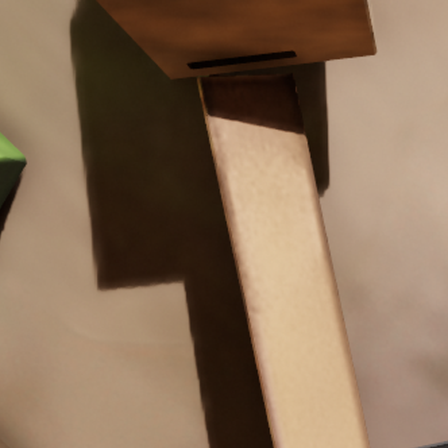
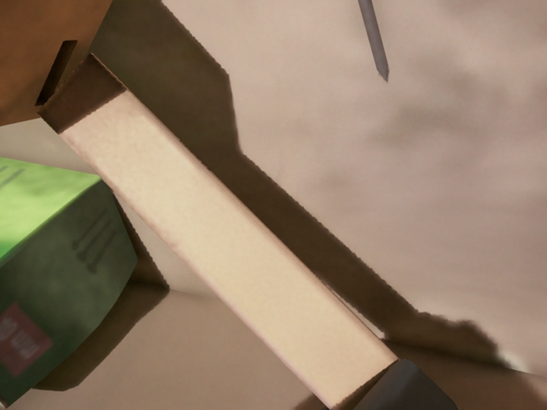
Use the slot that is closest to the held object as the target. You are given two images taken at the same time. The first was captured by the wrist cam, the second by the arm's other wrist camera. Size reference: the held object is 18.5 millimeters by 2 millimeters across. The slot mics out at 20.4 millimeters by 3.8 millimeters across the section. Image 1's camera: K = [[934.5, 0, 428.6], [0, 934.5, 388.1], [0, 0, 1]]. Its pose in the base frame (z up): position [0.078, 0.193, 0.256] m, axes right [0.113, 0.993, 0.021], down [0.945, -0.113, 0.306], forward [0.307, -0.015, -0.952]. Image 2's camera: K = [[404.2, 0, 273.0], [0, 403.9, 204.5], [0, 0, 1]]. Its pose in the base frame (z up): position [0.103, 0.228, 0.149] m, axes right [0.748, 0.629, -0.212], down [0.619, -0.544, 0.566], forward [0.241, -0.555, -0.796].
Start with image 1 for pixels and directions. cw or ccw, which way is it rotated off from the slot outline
cw
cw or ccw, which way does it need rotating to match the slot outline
ccw
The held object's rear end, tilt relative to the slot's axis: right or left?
right
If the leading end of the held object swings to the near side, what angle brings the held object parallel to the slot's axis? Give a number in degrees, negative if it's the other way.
1
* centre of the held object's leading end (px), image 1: (246, 76)
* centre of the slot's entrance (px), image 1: (242, 60)
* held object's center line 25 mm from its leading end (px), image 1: (273, 207)
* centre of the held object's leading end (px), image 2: (65, 83)
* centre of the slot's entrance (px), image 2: (55, 74)
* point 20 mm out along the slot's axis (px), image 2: (113, 141)
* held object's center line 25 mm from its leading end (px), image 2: (141, 160)
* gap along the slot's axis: 3.1 mm
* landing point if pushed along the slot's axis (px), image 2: (56, 73)
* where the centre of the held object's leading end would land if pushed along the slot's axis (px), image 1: (244, 60)
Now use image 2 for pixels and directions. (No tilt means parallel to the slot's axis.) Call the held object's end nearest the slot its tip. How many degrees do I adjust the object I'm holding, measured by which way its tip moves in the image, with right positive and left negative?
3°
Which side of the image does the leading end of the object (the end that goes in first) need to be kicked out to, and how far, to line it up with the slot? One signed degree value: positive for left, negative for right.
-3°
